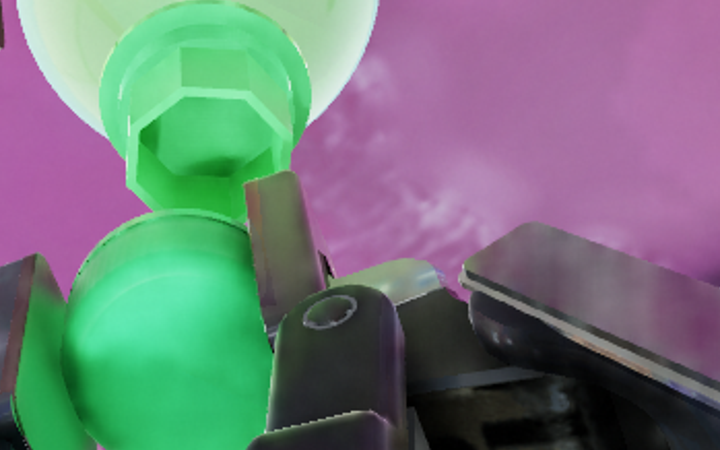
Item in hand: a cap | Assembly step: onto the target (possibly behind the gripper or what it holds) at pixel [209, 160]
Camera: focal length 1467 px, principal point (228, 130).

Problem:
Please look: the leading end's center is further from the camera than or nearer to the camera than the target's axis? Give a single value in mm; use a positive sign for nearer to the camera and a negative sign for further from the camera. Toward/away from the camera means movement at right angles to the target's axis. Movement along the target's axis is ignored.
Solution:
-8.6

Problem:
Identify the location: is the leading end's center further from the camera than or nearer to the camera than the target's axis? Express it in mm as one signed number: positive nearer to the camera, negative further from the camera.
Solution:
-8.6

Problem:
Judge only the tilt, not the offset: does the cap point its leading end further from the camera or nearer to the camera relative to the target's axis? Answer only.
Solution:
Further

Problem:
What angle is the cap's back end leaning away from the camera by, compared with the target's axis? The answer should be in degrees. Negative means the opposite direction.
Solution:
-14
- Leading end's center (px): (183, 317)
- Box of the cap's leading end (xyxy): [67, 208, 297, 422]
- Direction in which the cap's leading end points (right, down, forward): [-0.03, -0.26, 0.96]
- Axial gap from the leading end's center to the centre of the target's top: 24.7 mm
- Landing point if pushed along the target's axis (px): (180, 213)
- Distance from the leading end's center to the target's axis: 9.6 mm
